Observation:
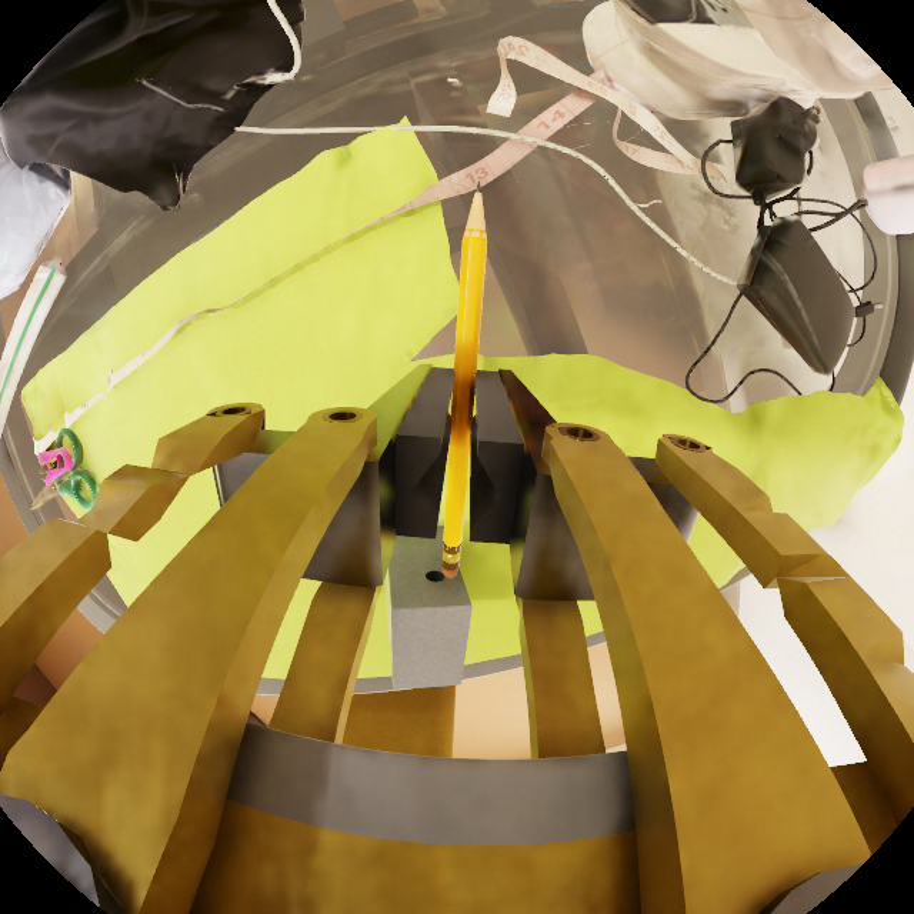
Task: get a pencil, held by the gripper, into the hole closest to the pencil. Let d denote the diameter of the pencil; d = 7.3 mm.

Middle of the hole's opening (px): (435, 576)
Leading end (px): (450, 574)
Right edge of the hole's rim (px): (444, 577)
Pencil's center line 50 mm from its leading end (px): (457, 469)
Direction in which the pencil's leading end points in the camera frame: [-0.06, 0.90, 0.44]
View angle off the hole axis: 54°
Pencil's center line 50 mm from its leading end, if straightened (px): (460, 462)
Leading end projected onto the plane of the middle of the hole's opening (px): (449, 580)
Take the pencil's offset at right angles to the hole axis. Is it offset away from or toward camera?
Toward
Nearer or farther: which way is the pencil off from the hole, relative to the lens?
Nearer
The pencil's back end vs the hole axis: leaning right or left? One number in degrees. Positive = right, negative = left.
-1
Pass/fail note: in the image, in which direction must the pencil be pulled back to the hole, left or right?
Left
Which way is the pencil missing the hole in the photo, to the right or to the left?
It's missing it to the right.
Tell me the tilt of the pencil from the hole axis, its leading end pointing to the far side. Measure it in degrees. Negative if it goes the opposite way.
7
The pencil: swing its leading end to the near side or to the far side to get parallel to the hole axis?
Near side
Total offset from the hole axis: 6.6 mm
